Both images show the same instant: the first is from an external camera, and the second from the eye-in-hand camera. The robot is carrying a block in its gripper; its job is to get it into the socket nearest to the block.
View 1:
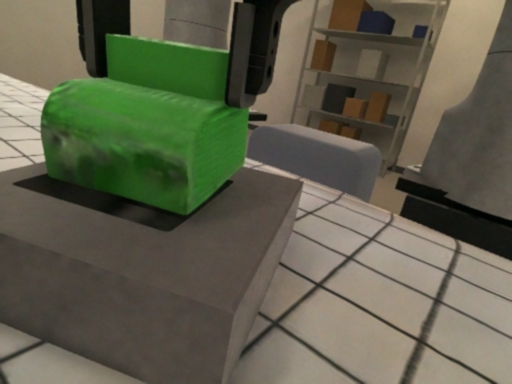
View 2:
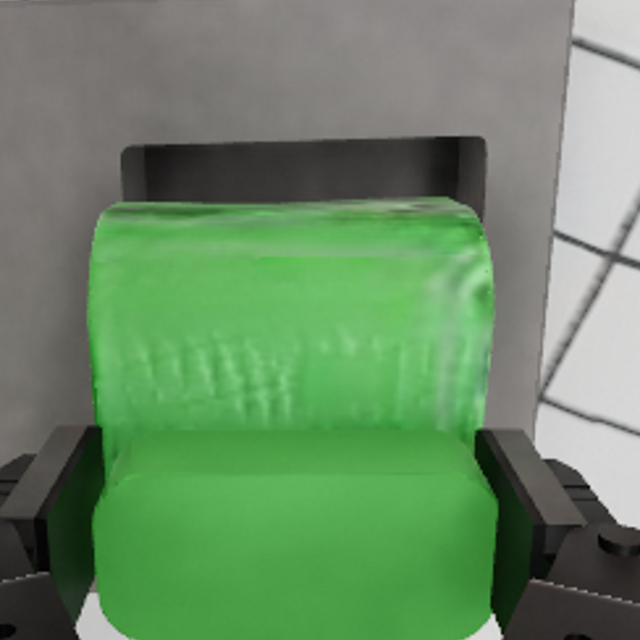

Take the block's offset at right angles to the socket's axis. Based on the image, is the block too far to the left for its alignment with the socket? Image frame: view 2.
Yes

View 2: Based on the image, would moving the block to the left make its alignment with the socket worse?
Yes

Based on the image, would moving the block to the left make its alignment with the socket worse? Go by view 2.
Yes

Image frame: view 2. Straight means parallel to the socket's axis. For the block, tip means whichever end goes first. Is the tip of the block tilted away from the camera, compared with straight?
Yes

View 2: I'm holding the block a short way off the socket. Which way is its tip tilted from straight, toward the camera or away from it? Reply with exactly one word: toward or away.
away

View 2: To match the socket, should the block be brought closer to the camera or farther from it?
Closer

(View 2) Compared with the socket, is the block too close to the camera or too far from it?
Too far

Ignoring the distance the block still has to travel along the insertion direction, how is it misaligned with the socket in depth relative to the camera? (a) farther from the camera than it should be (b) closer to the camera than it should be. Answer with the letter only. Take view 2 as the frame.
a
